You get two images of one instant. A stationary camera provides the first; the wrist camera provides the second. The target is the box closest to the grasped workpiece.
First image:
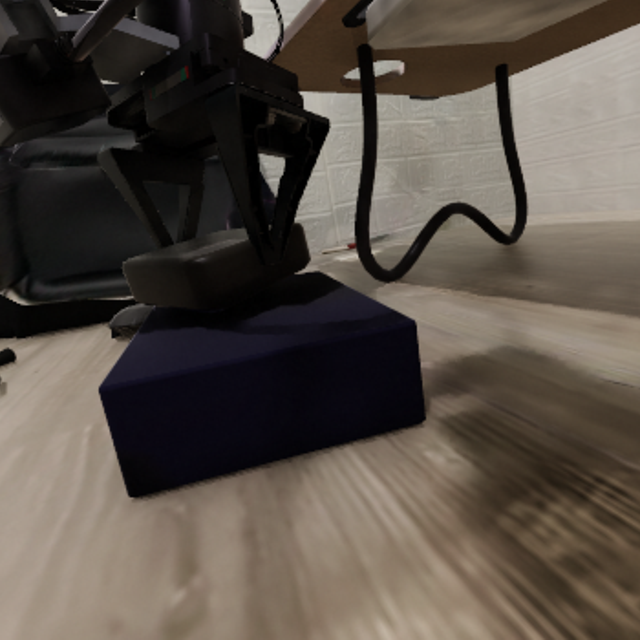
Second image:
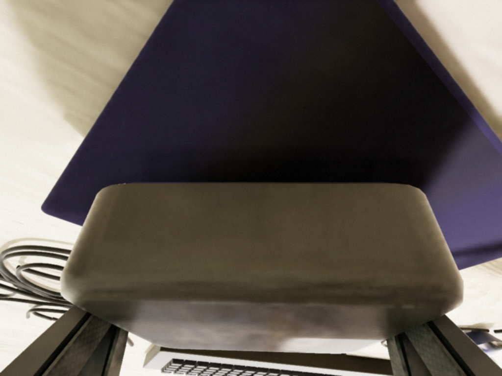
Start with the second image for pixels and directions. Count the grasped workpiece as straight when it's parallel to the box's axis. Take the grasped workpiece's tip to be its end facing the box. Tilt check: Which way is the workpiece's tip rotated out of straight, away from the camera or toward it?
The tip is rotated 6° toward the camera.
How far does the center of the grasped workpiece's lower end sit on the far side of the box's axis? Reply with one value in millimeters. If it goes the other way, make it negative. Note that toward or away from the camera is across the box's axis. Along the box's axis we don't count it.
-3.1
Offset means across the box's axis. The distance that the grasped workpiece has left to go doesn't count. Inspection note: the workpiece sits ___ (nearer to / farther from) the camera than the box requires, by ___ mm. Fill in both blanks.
Nearer to, 3.1 mm
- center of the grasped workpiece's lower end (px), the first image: [226, 285]
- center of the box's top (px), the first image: [246, 304]
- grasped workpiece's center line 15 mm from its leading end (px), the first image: [219, 262]
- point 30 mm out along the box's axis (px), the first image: [236, 255]
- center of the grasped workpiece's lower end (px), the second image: [257, 246]
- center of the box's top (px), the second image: [302, 224]
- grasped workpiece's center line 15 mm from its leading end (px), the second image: [257, 288]
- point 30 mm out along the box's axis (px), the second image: [311, 300]
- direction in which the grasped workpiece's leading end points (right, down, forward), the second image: [0.03, -0.79, 0.62]
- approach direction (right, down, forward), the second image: [0.04, -0.72, 0.70]
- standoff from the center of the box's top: 11.5 mm
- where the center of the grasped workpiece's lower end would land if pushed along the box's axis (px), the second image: [258, 221]
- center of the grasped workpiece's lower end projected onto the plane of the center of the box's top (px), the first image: [229, 302]
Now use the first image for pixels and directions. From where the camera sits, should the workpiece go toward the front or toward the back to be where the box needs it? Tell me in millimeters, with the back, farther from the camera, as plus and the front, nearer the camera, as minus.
-14.9 mm
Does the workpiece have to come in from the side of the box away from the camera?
Yes
